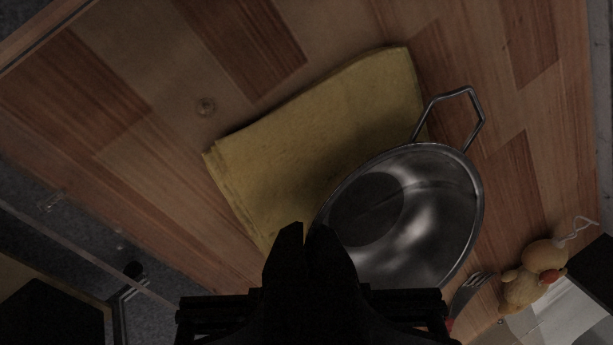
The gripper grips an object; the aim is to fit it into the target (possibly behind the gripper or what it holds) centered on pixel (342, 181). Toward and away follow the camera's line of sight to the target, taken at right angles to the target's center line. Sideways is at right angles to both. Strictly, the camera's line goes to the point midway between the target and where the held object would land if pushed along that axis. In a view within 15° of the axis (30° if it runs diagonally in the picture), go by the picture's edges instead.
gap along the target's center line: 5.3 mm
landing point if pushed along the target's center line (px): (361, 204)
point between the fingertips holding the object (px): (306, 242)
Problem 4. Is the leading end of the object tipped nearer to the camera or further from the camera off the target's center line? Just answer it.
further
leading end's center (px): (366, 210)
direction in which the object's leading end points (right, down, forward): [-0.39, -0.43, 0.82]
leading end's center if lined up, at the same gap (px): (347, 187)
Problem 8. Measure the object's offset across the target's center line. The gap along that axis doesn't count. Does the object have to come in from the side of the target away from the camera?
Yes
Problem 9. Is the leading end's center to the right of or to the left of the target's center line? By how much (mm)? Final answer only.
0.0 mm
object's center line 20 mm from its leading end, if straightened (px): (386, 234)
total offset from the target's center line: 21.7 mm
